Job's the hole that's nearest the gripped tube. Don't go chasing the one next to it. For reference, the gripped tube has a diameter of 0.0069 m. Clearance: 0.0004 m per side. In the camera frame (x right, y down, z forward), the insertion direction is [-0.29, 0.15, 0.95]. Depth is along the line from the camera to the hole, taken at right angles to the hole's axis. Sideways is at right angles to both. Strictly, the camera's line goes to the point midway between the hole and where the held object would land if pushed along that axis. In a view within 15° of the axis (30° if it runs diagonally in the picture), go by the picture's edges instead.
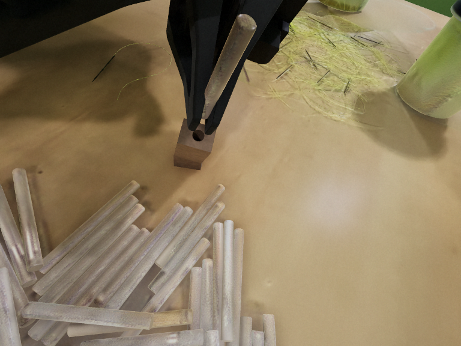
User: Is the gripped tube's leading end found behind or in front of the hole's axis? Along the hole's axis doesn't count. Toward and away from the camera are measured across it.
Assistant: behind
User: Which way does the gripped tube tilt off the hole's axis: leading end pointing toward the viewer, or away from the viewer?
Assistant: toward
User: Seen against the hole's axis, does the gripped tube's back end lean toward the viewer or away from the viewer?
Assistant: away
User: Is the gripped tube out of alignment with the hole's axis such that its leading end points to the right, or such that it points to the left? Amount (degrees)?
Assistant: 0°
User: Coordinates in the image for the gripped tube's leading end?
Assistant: (202, 113)
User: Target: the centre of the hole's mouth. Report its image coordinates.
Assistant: (198, 135)
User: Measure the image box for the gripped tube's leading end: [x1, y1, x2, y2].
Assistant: [196, 107, 209, 119]
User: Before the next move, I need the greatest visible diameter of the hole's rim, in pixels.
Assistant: 13 px
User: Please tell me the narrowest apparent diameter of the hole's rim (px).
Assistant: 11 px
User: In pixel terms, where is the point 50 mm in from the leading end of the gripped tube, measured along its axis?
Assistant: (242, 31)
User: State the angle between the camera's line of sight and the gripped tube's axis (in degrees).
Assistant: 35°
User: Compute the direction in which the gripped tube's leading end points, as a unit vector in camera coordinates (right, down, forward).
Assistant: [-0.36, 0.30, 0.89]
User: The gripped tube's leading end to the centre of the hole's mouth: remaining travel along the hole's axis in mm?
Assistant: 28.3 mm
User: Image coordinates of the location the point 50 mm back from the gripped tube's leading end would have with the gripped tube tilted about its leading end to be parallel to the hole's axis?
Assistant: (231, 49)
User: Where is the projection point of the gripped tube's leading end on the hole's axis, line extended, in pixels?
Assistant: (207, 118)
